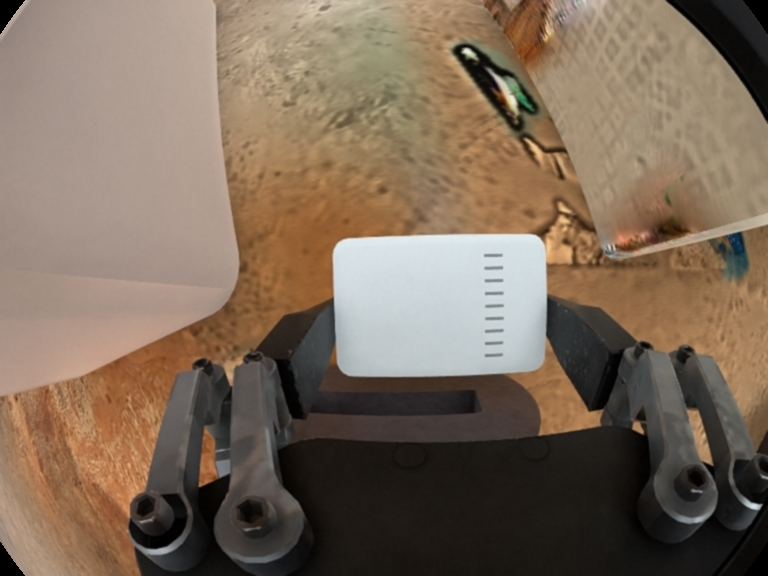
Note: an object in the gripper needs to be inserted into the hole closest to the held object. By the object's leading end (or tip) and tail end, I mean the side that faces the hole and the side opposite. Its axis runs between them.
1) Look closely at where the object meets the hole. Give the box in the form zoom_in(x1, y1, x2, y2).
zoom_in(250, 80, 720, 550)
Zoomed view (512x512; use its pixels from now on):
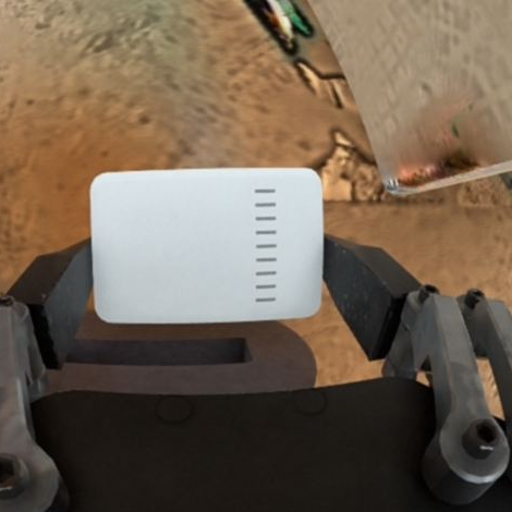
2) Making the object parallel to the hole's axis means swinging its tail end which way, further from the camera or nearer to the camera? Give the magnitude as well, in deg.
4 degrees nearer
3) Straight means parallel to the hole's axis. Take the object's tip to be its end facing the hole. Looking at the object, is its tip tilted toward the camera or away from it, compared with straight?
toward
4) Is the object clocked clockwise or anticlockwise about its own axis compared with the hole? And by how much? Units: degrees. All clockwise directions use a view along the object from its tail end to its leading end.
1 degree anticlockwise
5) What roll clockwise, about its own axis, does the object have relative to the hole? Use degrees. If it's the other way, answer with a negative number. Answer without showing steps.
-1
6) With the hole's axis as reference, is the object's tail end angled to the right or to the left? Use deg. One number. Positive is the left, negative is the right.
-1
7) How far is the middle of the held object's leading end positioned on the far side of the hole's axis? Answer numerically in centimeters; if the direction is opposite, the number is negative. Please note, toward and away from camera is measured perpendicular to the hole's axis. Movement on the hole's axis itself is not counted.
-0.84
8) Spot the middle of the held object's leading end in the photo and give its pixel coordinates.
(208, 315)
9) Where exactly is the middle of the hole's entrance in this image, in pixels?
(148, 352)
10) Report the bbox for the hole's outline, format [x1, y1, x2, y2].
[45, 337, 253, 362]
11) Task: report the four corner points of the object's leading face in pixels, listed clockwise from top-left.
(112, 308), (298, 303), (316, 318), (99, 324)
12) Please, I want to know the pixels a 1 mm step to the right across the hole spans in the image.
2.5
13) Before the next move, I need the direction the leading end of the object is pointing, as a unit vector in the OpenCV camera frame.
[0.03, 1.00, 0.03]
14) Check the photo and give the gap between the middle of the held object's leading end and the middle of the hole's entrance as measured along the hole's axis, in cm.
1.82
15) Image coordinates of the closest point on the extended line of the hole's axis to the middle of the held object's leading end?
(146, 310)
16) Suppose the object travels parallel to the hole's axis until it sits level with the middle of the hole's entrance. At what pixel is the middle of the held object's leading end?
(208, 359)
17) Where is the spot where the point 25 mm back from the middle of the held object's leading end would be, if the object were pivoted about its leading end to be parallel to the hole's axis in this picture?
(207, 248)
